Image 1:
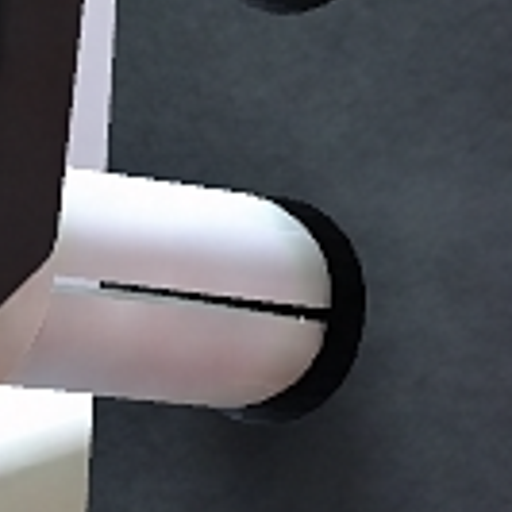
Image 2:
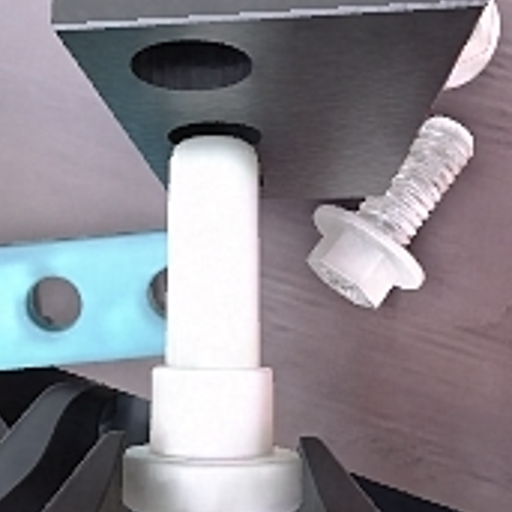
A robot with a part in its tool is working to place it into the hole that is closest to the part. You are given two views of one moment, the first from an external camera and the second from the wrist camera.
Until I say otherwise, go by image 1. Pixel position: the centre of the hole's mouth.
(268, 310)

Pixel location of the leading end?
(256, 303)

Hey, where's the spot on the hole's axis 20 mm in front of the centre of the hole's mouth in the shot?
(98, 286)

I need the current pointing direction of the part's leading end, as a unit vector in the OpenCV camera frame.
[0.58, 0.05, 0.81]

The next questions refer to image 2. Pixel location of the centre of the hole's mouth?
(214, 137)

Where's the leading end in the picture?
(214, 145)

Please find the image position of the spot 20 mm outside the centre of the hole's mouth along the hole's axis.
(214, 257)

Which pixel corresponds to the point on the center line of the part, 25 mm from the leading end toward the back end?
(212, 298)

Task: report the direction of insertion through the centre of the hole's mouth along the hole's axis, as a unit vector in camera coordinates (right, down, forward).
[0.01, -0.98, 0.21]

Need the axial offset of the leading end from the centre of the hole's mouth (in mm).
1.4

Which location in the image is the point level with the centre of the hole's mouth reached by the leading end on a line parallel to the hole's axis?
(214, 137)

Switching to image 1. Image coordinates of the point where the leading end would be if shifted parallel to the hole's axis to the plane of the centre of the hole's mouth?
(267, 305)

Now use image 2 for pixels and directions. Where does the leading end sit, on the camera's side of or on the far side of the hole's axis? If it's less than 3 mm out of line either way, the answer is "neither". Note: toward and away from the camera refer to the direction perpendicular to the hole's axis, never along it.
neither

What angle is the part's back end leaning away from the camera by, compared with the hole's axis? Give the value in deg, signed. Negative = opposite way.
1
